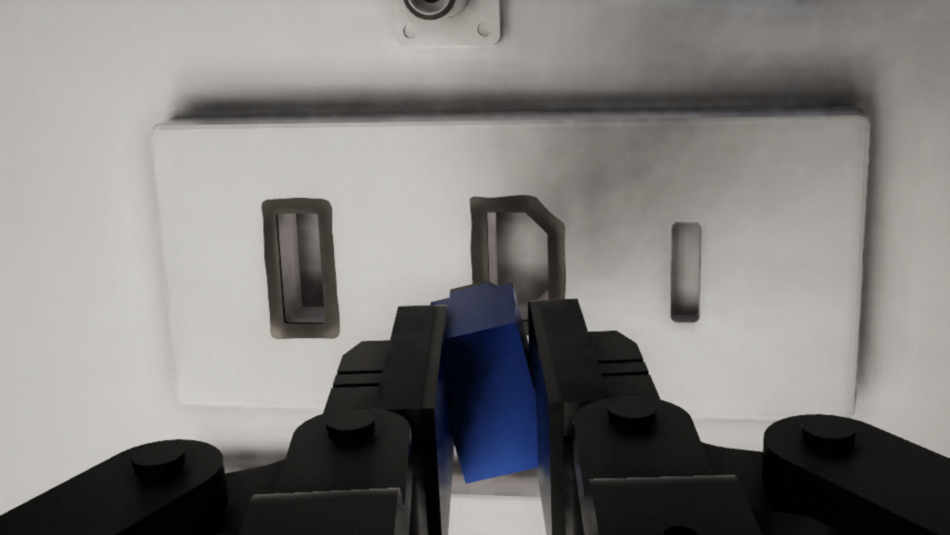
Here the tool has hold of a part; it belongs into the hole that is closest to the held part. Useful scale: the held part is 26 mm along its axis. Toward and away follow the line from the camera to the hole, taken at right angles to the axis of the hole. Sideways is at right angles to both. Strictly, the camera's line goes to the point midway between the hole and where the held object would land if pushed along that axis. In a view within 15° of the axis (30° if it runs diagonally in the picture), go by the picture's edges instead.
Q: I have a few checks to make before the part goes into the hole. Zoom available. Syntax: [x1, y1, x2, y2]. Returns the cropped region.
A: [350, 160, 630, 440]
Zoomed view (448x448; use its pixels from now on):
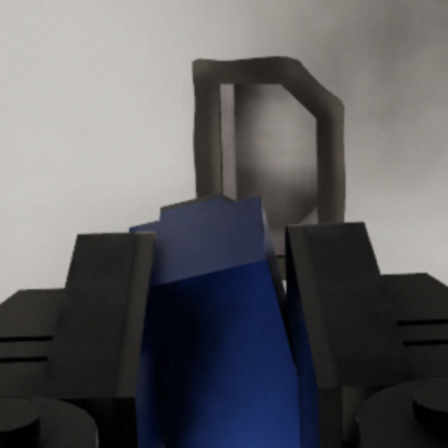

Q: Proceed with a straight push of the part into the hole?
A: No. Tilt the part's back end 9° left, pivoting on its leading end. Shift the part 6.8 mm toward the camera. Then guide it straight in.
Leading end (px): (221, 275)
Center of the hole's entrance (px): (268, 173)
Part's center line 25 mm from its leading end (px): (224, 385)

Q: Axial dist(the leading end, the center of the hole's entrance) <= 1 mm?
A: No
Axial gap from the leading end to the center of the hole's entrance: 15.8 mm
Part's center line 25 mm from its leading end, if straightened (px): (180, 366)
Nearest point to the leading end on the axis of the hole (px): (249, 213)
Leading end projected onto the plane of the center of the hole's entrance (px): (242, 231)
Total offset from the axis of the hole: 6.8 mm
